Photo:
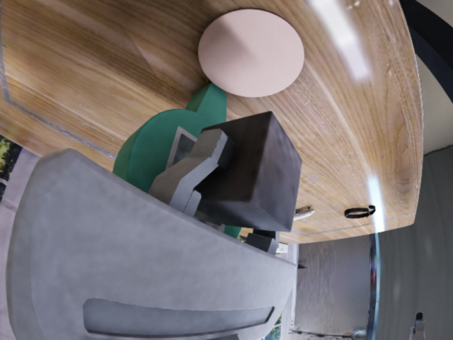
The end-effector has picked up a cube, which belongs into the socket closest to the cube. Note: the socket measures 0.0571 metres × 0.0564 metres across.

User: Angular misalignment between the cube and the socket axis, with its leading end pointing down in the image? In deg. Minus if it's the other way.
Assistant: -10
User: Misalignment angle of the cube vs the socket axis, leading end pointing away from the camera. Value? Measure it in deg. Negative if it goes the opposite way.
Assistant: +2
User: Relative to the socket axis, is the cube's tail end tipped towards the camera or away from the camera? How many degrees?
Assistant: Towards, 2 degrees
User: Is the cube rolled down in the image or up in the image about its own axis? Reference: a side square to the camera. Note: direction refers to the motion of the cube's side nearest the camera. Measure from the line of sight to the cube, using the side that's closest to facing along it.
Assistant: Up
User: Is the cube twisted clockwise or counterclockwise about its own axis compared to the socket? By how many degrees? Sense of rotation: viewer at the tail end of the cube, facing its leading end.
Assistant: Clockwise, 4 degrees
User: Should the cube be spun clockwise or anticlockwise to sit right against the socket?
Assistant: anticlockwise
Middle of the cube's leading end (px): [213, 178]
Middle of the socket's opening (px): [201, 181]
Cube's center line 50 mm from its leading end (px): [276, 175]
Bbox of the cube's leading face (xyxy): [173, 127, 241, 225]
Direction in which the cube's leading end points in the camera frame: [-0.77, 0.06, 0.64]
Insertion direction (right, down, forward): [-0.75, 0.23, 0.62]
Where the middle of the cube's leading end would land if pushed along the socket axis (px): [201, 182]
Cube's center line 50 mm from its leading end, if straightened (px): [274, 160]
